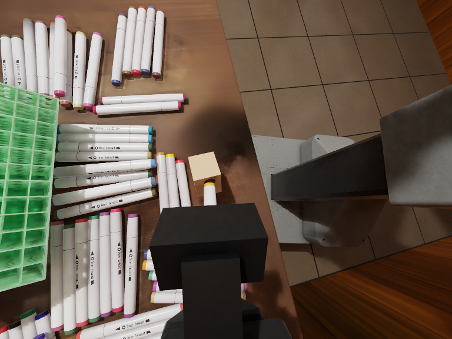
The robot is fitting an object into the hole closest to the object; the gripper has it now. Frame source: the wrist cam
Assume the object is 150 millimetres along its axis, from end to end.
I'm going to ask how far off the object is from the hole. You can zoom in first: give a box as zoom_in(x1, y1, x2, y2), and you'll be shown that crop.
zoom_in(150, 130, 250, 230)
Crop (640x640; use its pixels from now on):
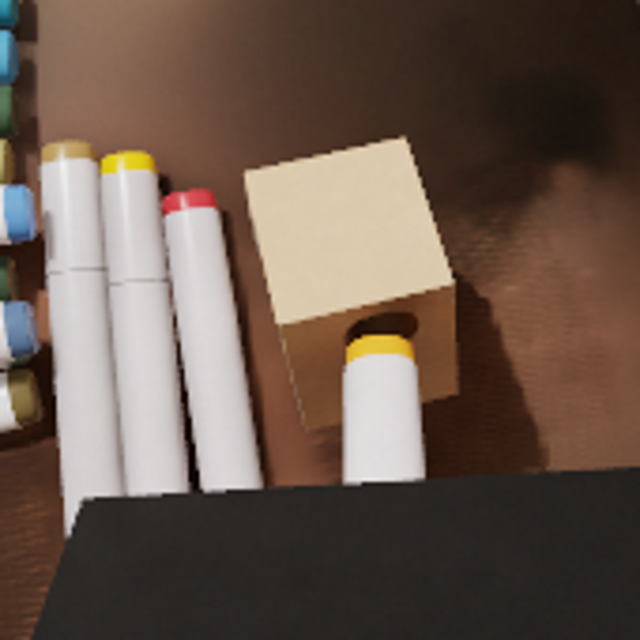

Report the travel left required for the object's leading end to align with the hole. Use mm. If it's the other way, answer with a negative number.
-1.4

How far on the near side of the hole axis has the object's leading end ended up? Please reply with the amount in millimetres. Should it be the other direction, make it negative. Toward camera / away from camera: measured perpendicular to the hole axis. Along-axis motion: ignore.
3.9

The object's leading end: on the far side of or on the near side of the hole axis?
near side

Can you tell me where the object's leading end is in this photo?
(379, 349)

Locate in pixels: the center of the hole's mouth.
(381, 332)

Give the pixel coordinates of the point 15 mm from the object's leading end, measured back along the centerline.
(382, 410)

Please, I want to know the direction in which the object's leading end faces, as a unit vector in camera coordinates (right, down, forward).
[-0.09, -0.79, 0.60]

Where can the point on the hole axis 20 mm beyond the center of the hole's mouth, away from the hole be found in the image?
(403, 408)

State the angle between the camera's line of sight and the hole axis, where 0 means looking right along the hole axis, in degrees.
58

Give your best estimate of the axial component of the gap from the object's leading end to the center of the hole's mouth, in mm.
6.6

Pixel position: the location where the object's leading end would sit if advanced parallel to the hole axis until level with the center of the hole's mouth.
(372, 324)

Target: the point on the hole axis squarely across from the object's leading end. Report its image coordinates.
(388, 356)
